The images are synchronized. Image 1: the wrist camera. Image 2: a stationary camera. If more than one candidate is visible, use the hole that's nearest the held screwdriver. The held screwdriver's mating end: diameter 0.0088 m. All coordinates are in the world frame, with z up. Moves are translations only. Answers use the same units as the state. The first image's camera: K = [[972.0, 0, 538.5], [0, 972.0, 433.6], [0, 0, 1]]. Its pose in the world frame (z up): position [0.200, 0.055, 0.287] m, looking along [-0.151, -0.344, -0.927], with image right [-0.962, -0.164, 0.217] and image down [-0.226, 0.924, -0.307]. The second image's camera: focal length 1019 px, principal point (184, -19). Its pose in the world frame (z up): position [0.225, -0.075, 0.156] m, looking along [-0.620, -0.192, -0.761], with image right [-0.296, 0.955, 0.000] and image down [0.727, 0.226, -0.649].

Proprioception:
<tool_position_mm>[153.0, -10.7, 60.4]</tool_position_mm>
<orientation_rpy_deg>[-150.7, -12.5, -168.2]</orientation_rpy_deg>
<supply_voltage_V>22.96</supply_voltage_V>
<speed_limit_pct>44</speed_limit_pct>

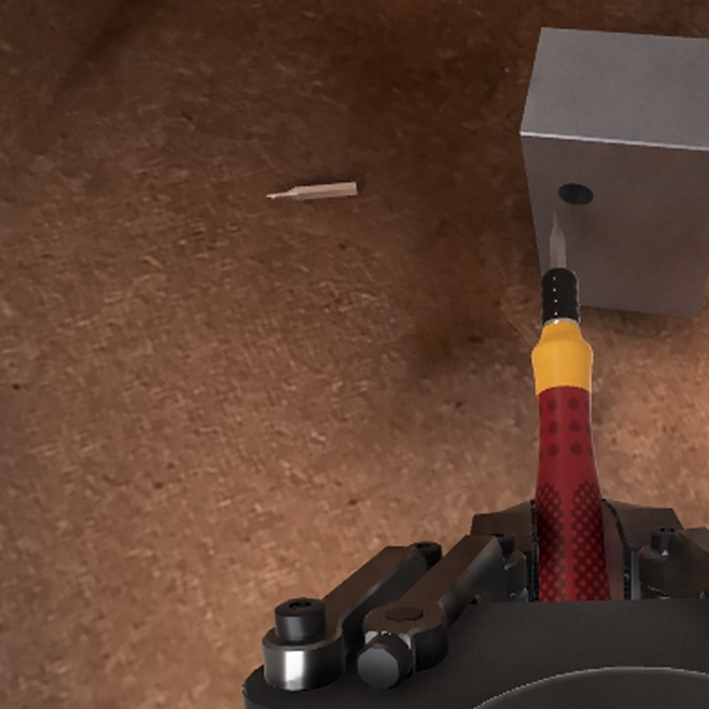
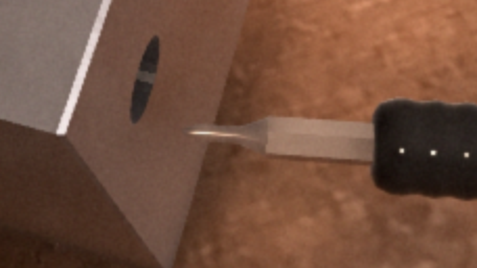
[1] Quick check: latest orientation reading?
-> [-150.7, -12.5, -168.2]

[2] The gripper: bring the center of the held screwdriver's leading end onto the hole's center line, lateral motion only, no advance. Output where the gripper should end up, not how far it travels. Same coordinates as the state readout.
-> [148.5, -10.7, 61.4]
